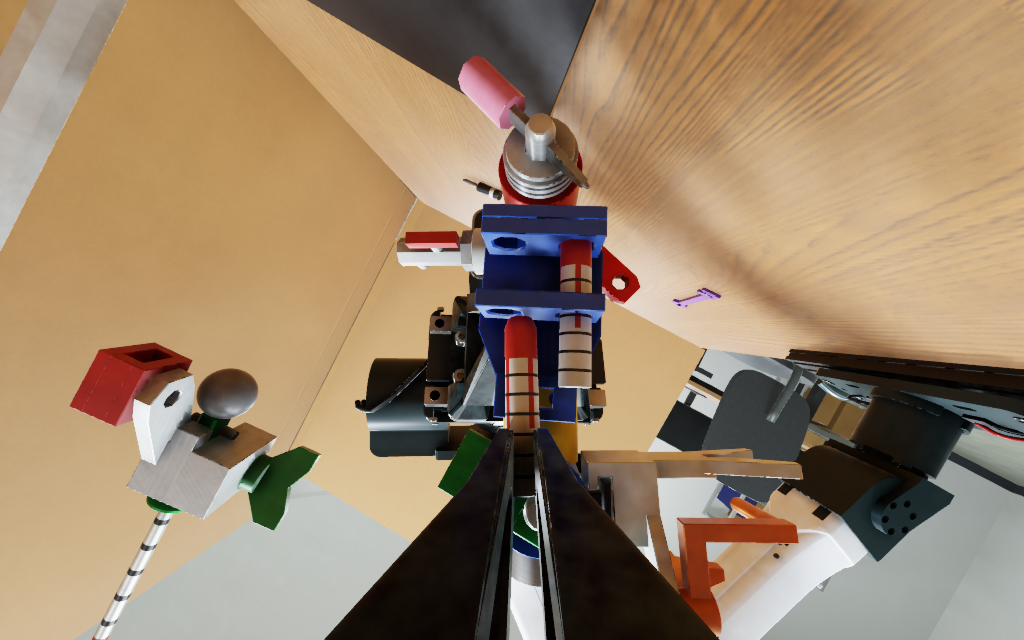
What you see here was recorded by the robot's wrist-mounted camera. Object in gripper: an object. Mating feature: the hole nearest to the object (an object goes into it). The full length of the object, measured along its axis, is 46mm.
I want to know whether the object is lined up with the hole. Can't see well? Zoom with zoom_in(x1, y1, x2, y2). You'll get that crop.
zoom_in(440, 280, 630, 470)
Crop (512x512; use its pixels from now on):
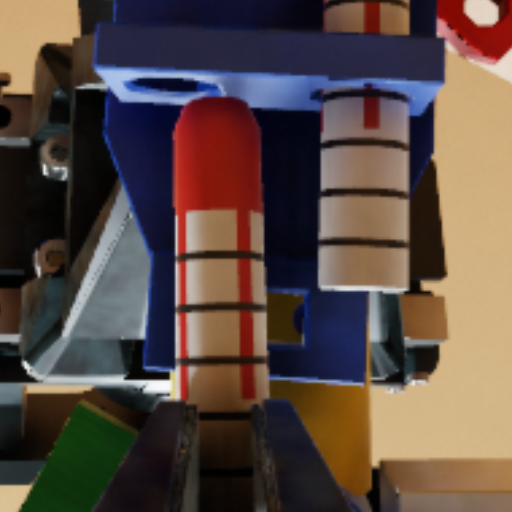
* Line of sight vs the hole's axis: 79 degrees
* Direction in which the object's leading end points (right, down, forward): [-0.01, -0.97, 0.26]
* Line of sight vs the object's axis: 75 degrees
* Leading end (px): (216, 103)
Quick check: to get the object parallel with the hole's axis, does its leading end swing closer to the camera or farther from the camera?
Closer
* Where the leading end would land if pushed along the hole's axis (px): (217, 86)
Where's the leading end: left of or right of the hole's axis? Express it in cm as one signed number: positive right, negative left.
+0.46
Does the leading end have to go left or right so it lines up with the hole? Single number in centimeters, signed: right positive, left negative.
-0.46
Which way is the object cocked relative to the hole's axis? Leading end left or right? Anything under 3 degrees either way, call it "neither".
Left
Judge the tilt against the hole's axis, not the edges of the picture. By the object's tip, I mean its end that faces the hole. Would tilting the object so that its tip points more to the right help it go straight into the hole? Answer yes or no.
yes
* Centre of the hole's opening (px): (174, 87)
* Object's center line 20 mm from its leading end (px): (220, 295)
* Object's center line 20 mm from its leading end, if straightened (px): (207, 296)
